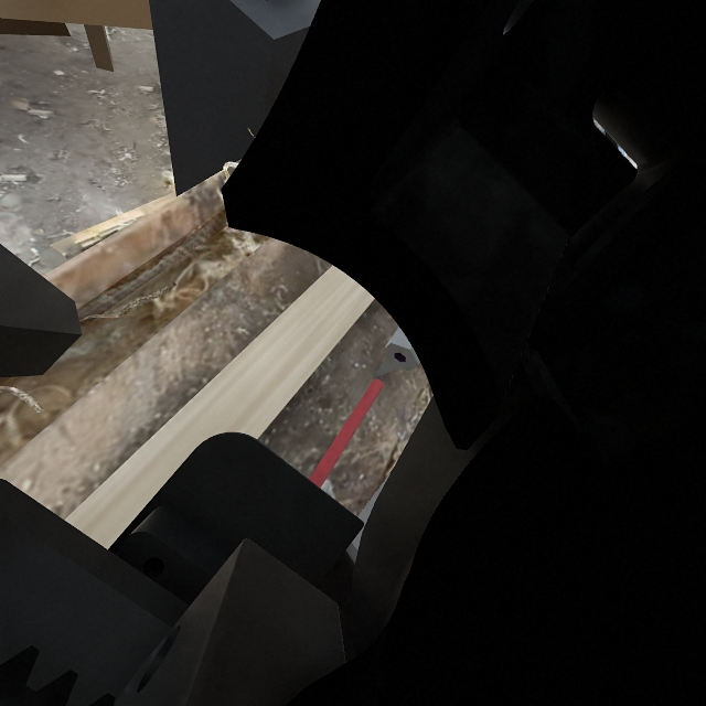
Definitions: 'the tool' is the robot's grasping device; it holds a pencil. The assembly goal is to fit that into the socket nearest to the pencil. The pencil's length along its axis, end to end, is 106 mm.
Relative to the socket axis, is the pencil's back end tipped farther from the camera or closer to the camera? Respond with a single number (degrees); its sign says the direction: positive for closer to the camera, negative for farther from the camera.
0

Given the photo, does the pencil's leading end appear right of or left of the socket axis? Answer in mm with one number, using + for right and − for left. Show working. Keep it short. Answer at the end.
Leading end at [378, 382], socket at [400, 357]
Gap along the axis ≈ 22.0 mm
Pushed straight in, it lands at [398, 352]
Its miss has a component of 3.7 px left
Scale that way ≈ 1.89 px/mm
Offset = 3.7 / 1.89 = 2.0 mm
So: -2.0

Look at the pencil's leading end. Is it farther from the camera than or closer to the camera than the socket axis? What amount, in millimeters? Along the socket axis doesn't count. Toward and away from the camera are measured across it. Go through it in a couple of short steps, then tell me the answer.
Leading end at [378, 382], socket at [400, 357]
Gap along the axis ≈ 22.0 mm
Pushed straight in, it lands at [398, 352]
Its miss has a component of 3.8 px closer to the camera
Scale that way ≈ 1.07 px/mm
Offset = 3.8 / 1.07 = 3.6 mm
So: Closer, 3.6 mm
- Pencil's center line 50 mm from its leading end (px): [321, 473]
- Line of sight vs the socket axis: 55 deg
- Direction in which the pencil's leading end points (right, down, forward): [0.51, -0.69, 0.51]
